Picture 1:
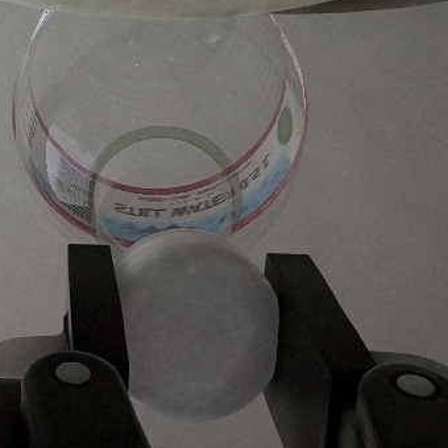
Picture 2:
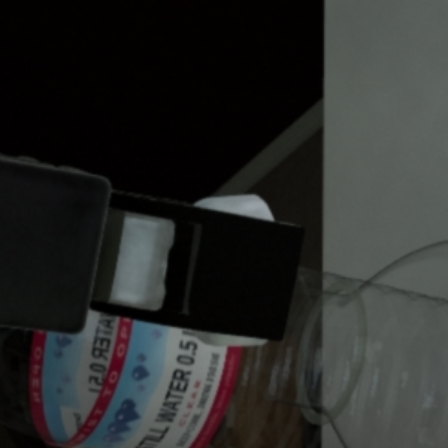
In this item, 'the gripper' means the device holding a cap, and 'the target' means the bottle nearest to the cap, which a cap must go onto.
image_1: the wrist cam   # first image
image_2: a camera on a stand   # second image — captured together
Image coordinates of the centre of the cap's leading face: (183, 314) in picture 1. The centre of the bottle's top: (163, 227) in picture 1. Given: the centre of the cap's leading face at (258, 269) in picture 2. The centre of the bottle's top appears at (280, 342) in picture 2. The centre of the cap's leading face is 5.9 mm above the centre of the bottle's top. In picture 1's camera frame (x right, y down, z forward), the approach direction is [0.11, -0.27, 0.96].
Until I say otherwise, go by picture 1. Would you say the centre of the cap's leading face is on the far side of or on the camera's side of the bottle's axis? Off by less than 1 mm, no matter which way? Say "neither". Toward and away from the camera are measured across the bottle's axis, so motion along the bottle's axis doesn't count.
far side
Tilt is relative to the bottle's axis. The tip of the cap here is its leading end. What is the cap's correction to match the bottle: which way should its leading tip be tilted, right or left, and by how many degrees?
Right, 6 degrees
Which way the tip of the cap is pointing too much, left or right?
It points too much to the left.
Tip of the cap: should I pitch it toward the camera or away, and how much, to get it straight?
Toward, 14°
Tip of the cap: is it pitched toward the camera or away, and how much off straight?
Away, 14°
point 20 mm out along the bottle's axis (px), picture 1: (166, 285)
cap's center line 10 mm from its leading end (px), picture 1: (192, 332)
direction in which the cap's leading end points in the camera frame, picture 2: [0.93, -0.04, 0.38]
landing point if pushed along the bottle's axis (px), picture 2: (286, 275)
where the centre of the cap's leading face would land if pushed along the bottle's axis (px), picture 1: (182, 297)
